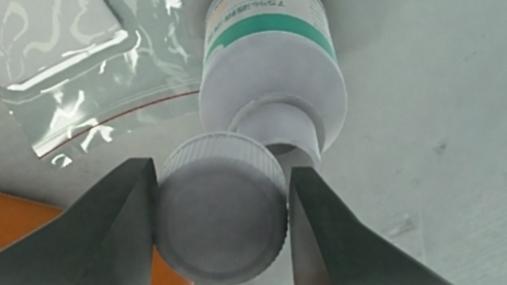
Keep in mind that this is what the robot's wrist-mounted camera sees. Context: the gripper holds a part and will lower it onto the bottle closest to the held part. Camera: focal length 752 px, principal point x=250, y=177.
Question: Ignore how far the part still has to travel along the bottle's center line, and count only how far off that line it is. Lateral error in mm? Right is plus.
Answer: -13.8 mm
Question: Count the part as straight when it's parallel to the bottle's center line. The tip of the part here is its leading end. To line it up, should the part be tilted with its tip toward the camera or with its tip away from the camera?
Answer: Tilt it 17° with its tip toward the camera.
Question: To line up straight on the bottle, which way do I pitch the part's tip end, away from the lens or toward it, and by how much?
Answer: Toward the lens, 17°
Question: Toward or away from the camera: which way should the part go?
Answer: Away from the camera
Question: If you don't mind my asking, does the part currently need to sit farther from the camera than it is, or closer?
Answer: farther
